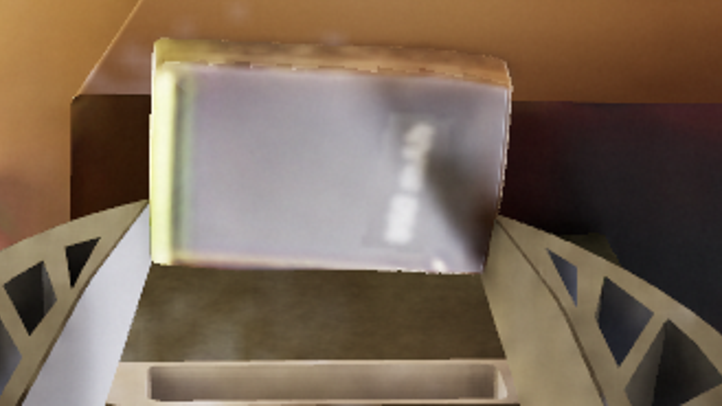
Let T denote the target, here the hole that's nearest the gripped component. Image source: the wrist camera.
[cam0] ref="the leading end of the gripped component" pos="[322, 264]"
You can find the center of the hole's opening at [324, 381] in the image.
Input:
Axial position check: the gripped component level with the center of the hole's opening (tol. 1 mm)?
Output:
no
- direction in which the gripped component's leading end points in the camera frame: [-0.01, 0.93, 0.37]

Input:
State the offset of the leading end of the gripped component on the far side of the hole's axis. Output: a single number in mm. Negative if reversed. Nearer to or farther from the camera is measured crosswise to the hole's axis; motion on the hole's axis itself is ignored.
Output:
0
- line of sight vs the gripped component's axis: 55°
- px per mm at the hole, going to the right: 5.8
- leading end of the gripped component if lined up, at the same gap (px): [323, 265]

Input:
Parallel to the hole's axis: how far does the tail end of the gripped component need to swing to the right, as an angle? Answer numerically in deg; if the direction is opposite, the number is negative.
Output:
0
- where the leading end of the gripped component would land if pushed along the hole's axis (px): [323, 381]
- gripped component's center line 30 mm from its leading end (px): [323, 102]

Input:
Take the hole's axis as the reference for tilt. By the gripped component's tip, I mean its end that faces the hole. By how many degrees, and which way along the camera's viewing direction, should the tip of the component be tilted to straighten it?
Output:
7° toward the camera

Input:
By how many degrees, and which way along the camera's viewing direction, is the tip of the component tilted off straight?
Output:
7° away from the camera

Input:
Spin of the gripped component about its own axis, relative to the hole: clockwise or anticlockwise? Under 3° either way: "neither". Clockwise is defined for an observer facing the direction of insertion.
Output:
neither
